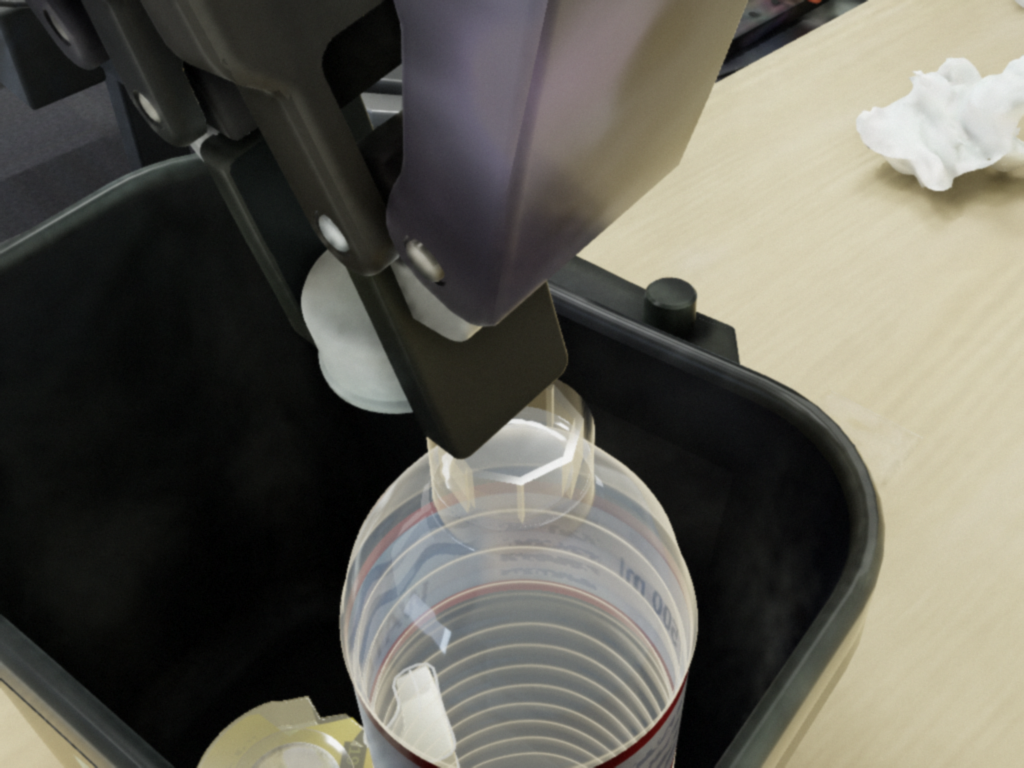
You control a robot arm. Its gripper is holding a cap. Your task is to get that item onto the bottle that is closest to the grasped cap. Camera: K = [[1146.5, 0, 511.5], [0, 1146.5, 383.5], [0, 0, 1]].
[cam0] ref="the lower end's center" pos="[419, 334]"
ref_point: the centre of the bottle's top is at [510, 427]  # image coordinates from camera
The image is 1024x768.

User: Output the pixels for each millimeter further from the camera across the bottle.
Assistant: 5.0

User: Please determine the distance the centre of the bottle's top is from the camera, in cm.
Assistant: 17.2 cm

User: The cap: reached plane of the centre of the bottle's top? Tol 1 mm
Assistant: No

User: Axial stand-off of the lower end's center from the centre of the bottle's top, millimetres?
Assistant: 15.9 mm

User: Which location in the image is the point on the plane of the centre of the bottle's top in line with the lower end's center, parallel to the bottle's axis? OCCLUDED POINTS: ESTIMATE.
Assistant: [428, 410]

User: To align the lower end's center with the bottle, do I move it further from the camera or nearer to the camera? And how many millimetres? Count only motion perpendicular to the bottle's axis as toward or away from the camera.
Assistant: 4.9 mm nearer

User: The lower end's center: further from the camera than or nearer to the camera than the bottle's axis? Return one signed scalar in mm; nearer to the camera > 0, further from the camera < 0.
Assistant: -4.9

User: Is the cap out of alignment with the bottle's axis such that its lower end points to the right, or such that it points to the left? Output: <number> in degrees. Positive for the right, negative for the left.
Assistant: +11.6

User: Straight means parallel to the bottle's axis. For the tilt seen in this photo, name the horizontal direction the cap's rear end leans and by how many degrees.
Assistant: Left, 11.6°

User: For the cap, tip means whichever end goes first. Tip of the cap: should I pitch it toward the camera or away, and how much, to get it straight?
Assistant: Toward, 1.6°

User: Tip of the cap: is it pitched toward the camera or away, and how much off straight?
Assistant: Away, 1.6°
